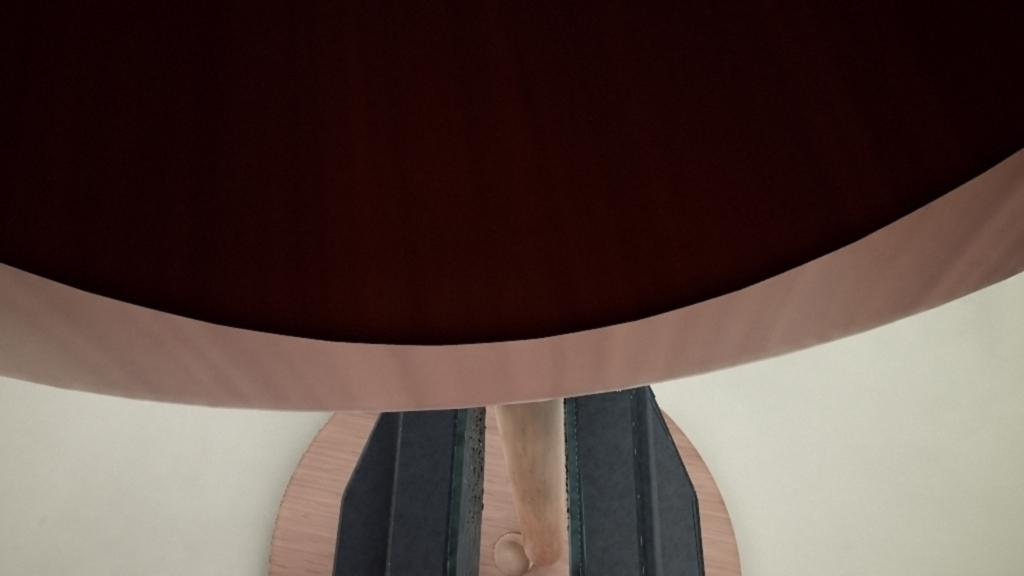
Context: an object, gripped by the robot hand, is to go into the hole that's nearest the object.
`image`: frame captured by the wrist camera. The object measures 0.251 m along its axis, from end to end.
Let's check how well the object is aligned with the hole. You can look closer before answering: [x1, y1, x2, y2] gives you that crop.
[480, 396, 660, 576]
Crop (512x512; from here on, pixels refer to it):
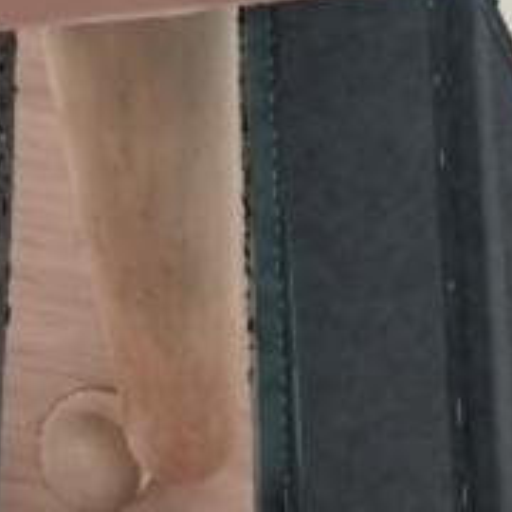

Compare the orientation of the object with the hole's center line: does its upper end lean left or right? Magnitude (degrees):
12 deg left

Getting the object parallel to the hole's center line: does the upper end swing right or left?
Right

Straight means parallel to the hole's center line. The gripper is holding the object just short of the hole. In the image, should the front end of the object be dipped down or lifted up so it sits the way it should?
down

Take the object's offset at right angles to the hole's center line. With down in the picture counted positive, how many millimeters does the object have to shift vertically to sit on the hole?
1.1 mm
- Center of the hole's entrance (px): x=98, y=448
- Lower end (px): x=182, y=427
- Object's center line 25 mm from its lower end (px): x=176, y=375
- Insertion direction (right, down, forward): [-0.15, 0.51, 0.85]
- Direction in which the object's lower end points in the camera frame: [0.06, 0.47, 0.88]
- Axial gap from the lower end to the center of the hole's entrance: 5.9 mm
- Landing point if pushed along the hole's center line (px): x=172, y=440
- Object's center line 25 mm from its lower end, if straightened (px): x=229, y=364
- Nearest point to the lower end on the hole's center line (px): x=107, y=435
